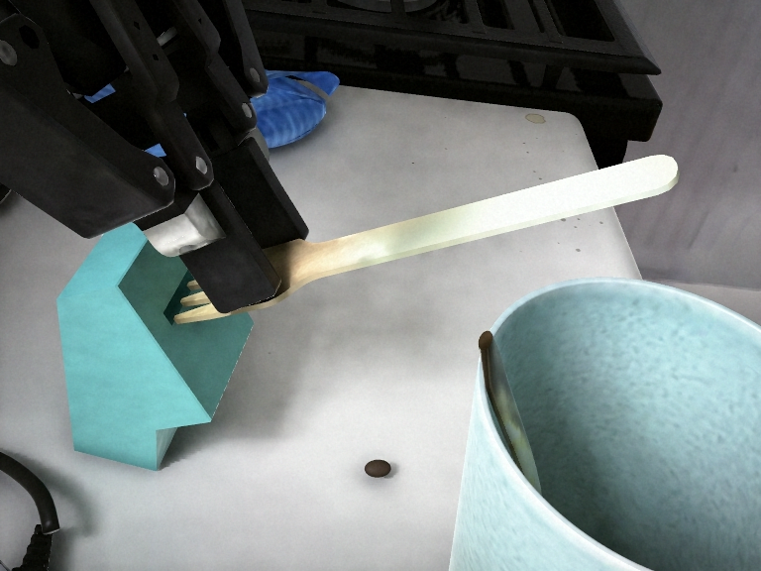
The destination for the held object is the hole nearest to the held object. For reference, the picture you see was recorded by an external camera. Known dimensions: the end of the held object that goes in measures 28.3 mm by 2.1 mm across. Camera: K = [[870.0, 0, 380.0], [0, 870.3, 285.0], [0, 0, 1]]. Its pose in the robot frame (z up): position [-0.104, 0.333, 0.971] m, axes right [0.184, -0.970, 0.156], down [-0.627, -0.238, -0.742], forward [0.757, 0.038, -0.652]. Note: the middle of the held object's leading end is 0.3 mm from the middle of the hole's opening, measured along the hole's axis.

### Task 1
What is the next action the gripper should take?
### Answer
Twist the held object 7° clockwise, as seen from its tail end. Shift the held object 2 mm up in the image. Then guide it straight in.
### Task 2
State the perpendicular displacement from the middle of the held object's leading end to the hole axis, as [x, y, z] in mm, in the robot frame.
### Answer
[1.8, 0.7, 1.2]
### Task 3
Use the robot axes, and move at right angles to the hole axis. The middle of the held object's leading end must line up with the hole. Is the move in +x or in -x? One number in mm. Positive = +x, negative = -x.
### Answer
2
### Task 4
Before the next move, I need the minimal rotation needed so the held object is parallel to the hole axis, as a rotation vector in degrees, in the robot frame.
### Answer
[2, 0, 0]
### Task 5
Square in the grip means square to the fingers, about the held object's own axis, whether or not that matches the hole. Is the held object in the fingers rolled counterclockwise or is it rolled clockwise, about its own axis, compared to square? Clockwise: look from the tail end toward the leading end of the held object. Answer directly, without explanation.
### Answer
Counterclockwise
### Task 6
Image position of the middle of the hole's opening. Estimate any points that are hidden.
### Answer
(185, 288)
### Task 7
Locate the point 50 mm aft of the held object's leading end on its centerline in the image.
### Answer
(317, 260)
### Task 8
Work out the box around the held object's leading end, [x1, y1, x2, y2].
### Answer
[172, 266, 198, 324]
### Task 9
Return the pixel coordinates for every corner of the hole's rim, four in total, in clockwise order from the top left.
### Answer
(197, 252), (205, 265), (171, 325), (163, 313)
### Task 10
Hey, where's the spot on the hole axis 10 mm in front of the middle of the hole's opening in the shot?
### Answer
(210, 282)
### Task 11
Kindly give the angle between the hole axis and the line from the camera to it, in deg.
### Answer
56°
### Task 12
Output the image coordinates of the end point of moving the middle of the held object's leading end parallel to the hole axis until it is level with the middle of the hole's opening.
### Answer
(185, 294)
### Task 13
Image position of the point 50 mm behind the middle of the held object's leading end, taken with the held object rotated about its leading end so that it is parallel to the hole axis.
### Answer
(319, 265)
